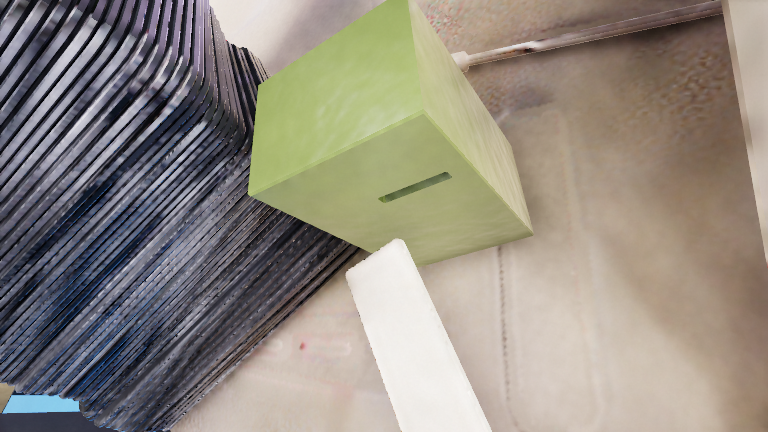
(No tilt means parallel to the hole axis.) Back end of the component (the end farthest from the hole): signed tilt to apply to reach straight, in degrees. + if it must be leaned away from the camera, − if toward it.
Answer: 2°
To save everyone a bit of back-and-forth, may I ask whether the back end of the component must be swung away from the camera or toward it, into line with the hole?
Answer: Away
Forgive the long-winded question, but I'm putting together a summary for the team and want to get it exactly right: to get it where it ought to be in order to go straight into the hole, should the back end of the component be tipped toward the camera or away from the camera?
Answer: Away
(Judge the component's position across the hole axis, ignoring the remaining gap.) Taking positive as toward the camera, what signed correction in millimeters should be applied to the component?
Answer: +12.7 mm
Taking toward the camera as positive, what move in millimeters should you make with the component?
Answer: 12.7 mm
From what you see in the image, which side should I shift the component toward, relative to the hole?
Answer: The right
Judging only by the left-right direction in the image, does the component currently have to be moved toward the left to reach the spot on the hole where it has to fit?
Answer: No
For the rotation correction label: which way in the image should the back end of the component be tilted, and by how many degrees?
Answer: Left, 18°
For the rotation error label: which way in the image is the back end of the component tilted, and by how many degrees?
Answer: Right, 18°
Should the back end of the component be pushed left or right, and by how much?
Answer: Left, 18°
